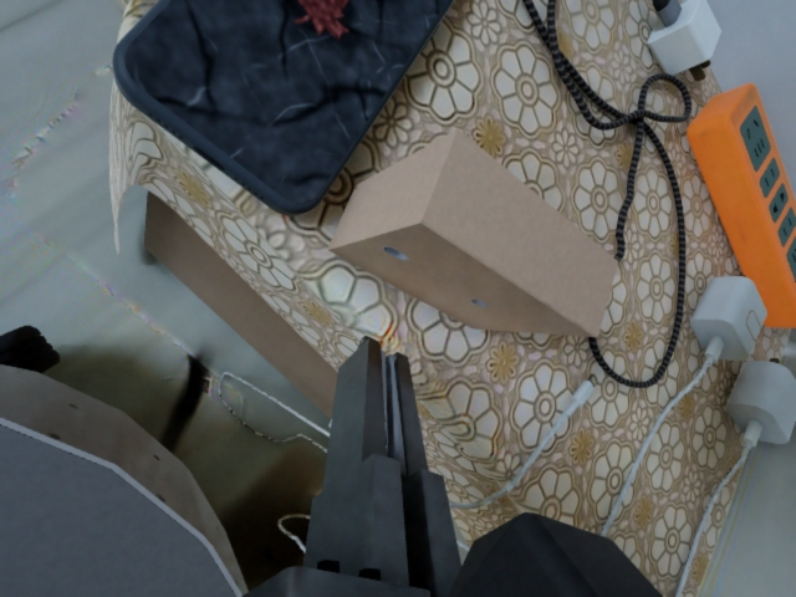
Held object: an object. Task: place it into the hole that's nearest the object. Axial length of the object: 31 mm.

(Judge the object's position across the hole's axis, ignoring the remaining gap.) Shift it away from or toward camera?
Toward
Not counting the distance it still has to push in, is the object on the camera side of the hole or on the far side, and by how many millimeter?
On the far side, 5 mm.
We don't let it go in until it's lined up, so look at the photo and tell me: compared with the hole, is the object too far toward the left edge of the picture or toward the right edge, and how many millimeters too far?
Toward the right edge, 3 mm
